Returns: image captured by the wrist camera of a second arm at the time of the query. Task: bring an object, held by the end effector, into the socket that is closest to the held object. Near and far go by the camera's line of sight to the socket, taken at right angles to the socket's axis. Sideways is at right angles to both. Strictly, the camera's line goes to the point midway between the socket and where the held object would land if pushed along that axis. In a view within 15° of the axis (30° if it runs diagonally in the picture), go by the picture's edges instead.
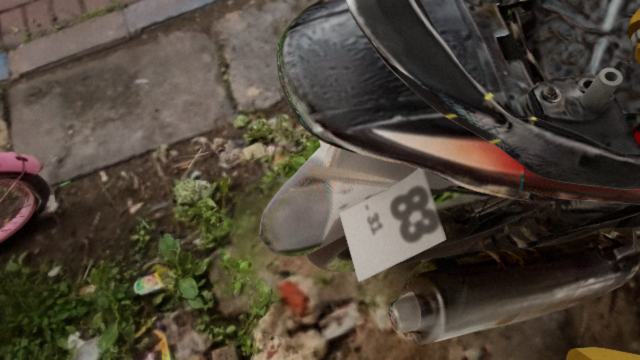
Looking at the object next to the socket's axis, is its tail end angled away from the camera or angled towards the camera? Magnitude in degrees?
Hard to tell from this view: somewhere between 12° towards and 16° away. A closer look or another angle would help.

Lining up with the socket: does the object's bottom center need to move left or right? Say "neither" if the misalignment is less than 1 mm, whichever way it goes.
left

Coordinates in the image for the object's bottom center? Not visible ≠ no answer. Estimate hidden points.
(634, 59)

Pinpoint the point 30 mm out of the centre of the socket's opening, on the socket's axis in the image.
(633, 47)

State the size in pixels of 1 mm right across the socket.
1.5

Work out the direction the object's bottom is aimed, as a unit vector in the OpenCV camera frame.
[0.28, 0.38, 0.88]

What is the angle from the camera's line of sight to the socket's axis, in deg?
43

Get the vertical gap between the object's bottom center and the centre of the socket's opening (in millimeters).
20

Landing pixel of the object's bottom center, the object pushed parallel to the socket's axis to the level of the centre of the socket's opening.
(618, 78)
